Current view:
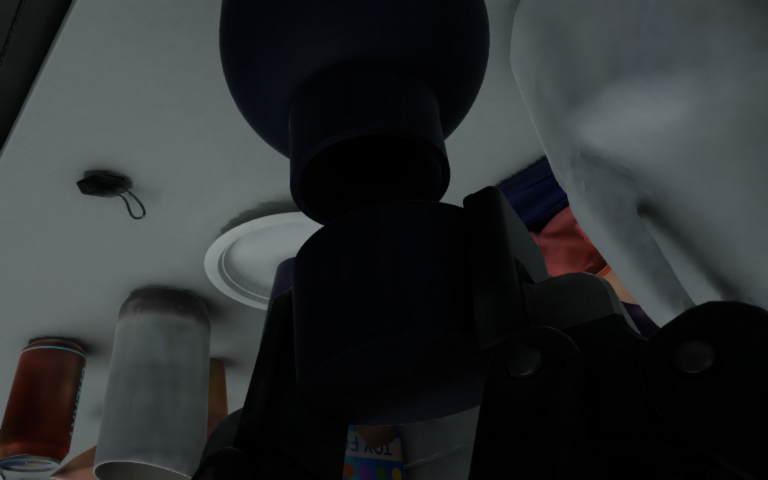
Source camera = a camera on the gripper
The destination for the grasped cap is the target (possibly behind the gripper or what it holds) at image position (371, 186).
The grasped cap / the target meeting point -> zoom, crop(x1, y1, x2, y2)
crop(170, 10, 580, 420)
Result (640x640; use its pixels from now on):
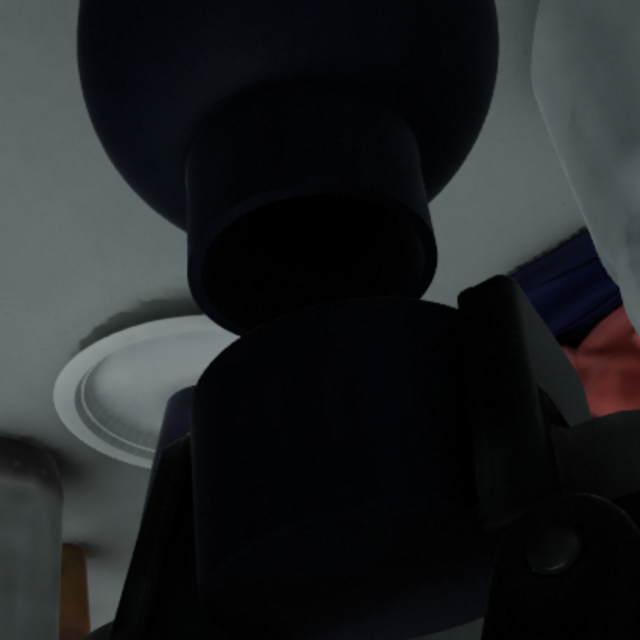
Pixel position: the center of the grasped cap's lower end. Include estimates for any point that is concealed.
[351, 398]
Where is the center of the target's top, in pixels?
[313, 274]
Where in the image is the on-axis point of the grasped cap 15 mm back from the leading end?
[369, 500]
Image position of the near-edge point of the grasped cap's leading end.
[341, 295]
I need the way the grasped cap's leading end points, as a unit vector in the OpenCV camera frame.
[-0.13, -0.80, 0.58]
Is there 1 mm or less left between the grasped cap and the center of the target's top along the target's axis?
no
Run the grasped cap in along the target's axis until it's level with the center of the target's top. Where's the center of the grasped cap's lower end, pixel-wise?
[334, 269]
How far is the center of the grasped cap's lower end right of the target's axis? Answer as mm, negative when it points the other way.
3.1
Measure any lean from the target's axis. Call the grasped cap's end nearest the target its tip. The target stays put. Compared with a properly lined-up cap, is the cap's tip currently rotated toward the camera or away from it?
The tip is rotated 2° away from the camera.
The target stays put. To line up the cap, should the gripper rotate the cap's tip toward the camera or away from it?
Rotate the tip 2° toward the camera.
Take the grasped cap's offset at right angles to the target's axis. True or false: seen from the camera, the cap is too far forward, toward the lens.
True
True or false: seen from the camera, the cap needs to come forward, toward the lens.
False
